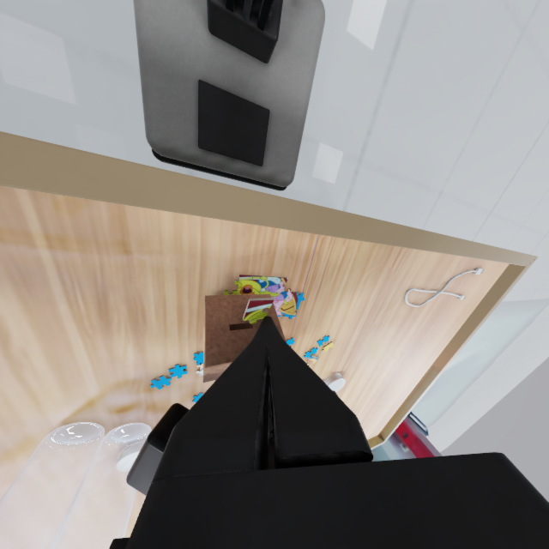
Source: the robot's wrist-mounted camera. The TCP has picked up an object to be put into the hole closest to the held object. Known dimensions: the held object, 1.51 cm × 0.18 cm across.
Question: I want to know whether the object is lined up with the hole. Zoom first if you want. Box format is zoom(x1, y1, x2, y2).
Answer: zoom(190, 270, 290, 370)
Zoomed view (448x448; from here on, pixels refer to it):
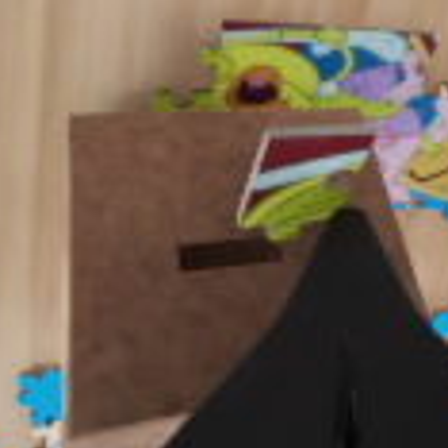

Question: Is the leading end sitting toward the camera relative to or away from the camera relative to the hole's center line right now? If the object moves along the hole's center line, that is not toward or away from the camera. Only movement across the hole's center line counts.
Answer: toward

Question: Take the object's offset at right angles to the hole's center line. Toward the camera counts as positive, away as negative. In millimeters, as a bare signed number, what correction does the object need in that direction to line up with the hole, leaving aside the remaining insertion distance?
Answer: -7.6
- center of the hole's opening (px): (231,253)
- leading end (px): (280,236)
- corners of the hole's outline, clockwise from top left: (177,245), (278,235), (284,260), (179,272)
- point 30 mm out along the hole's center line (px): (266,150)
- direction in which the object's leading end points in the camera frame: [-0.31, 0.73, 0.61]
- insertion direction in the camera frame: [-0.31, 0.72, 0.62]
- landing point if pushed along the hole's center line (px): (252,304)
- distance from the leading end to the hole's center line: 10.0 mm
